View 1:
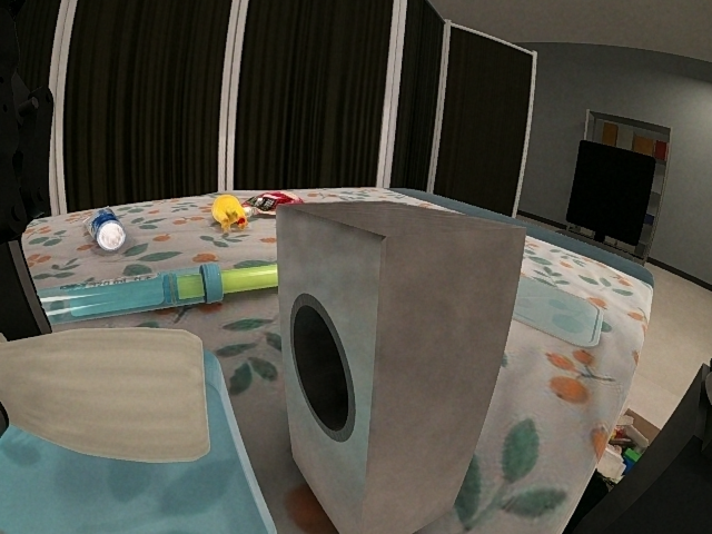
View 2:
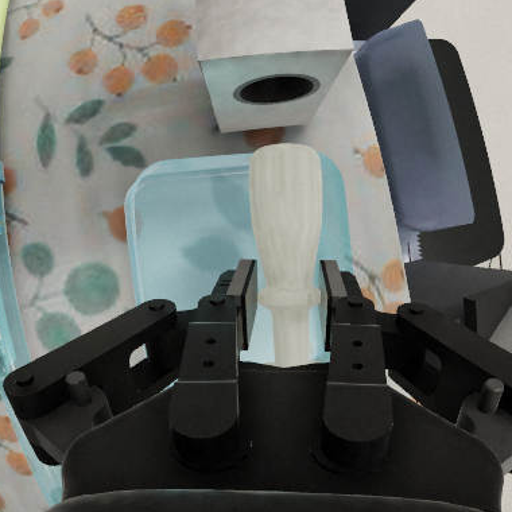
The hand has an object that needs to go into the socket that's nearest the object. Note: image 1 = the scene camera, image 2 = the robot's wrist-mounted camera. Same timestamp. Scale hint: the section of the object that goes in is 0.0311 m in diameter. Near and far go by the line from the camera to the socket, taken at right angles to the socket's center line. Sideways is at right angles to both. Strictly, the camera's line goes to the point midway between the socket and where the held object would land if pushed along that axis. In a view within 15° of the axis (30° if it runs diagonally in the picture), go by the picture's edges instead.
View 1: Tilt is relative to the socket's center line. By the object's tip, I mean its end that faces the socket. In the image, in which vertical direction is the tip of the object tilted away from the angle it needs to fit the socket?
Down
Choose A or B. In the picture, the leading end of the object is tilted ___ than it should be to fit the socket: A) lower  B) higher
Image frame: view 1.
A
